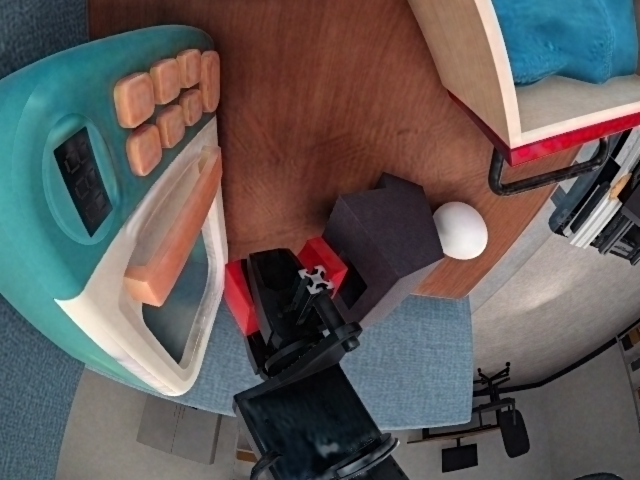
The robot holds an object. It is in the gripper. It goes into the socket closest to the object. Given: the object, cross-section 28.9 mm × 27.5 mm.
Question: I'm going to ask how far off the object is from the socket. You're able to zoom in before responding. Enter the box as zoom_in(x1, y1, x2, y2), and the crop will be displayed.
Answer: zoom_in(230, 160, 430, 360)
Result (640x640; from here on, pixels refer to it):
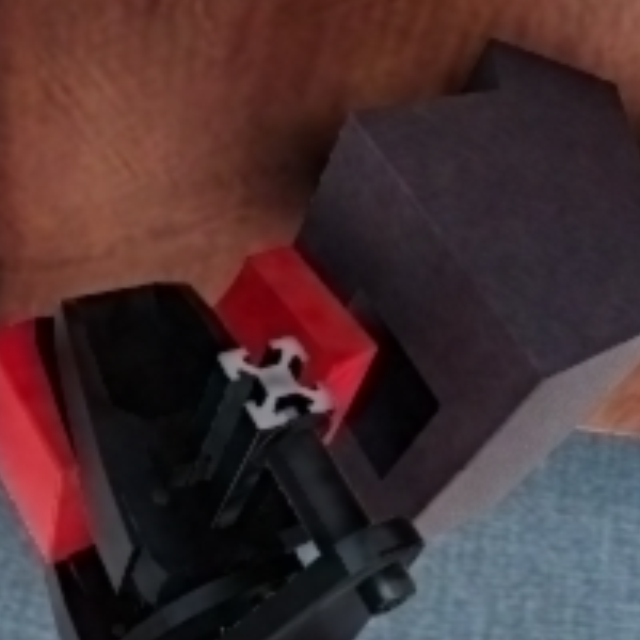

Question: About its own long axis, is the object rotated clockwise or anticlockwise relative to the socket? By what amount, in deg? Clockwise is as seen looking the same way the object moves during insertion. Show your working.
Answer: Across its leading end, its midline runs from [269, 295] to [354, 398]
Matched to the socket, that would run from [271, 291] to [351, 402]
So it's rolled about 6° anticlockwise
So: 6° anticlockwise

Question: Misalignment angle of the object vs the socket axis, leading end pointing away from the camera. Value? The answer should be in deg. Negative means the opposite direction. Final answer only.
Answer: 5

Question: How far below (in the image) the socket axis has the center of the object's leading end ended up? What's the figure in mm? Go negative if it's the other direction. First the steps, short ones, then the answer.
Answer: Leading end at [310, 345], socket at [371, 387]
Gap along the axis ≈ 10.6 mm
Pushed straight in, it lands at [355, 330]
Its miss has a component of 58.2 px toward the top of the picture
Scale that way ≈ 5.15 px/mm
Offset = 58.2 / 5.15 = 11.3 mm
So: -11.3

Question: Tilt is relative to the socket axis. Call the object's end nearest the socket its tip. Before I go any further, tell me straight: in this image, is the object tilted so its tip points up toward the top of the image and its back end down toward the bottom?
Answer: Yes

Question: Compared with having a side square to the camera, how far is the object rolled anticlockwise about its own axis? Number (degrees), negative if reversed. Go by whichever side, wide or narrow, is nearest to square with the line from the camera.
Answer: 30
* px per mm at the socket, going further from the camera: 2.8
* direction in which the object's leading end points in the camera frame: [0.78, -0.23, 0.58]
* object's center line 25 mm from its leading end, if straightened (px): [192, 383]
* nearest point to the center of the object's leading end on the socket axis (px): [327, 403]
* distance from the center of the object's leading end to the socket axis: 11.4 mm
